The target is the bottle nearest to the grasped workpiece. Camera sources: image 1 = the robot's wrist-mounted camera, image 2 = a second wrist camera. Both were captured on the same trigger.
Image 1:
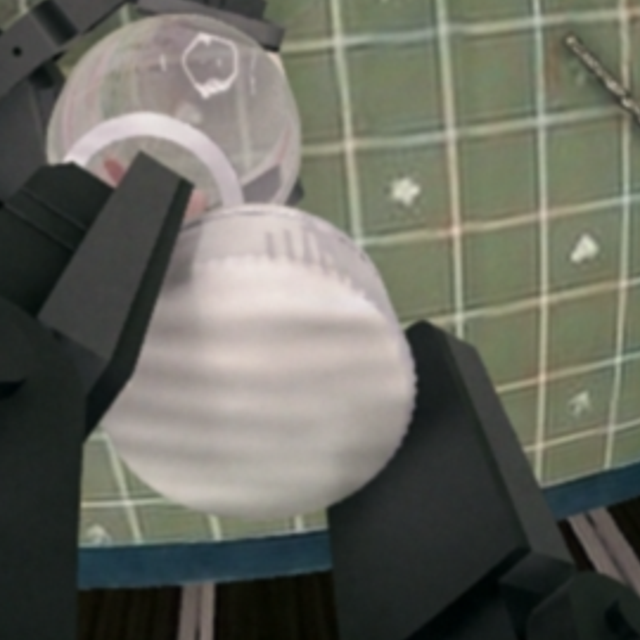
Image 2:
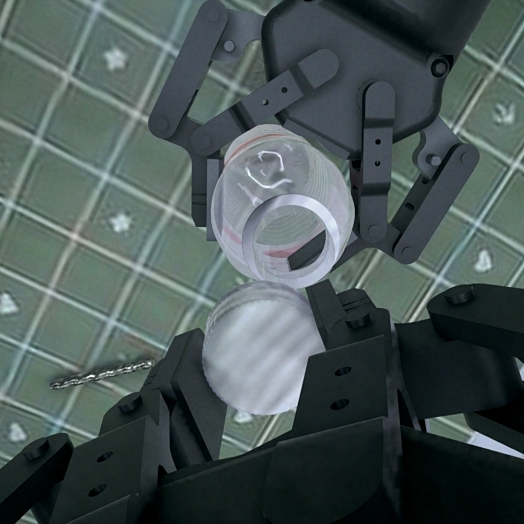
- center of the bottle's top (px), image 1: (147, 209)
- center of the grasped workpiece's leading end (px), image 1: (254, 331)
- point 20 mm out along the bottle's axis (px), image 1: (129, 252)
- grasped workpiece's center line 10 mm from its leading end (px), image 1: (255, 376)
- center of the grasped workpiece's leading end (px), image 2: (263, 334)
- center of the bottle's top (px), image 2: (291, 243)
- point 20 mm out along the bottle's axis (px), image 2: (296, 259)
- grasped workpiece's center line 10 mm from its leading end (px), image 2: (264, 350)
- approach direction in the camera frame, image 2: [-0.03, -0.29, 0.96]
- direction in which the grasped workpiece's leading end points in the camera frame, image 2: [-0.03, -0.28, 0.96]
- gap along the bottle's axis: 43.6 mm
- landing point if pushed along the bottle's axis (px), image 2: (259, 283)
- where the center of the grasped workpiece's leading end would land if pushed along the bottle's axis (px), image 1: (250, 212)
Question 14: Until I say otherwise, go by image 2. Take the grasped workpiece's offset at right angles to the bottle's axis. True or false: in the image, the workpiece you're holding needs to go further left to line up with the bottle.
False
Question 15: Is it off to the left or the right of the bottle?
left
